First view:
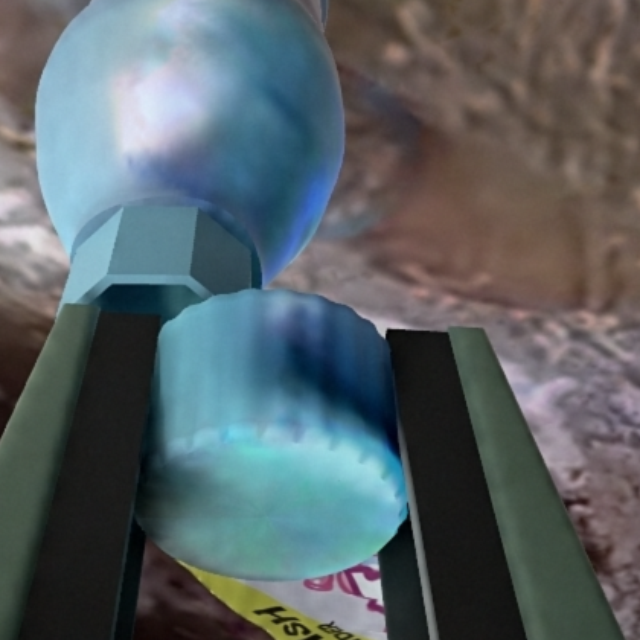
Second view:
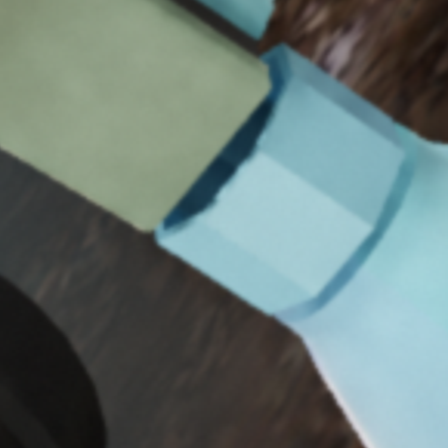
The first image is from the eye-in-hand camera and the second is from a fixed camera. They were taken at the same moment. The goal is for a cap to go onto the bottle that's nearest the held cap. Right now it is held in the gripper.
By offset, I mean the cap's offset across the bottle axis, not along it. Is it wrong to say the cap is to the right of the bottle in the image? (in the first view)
No

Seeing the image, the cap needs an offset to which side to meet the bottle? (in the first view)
The left

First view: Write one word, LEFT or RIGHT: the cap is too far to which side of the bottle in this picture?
RIGHT

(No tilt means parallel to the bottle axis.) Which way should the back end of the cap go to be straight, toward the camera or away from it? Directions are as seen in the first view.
Toward the camera, by 10°.

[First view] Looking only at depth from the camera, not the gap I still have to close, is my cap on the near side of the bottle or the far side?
It's on the near side.
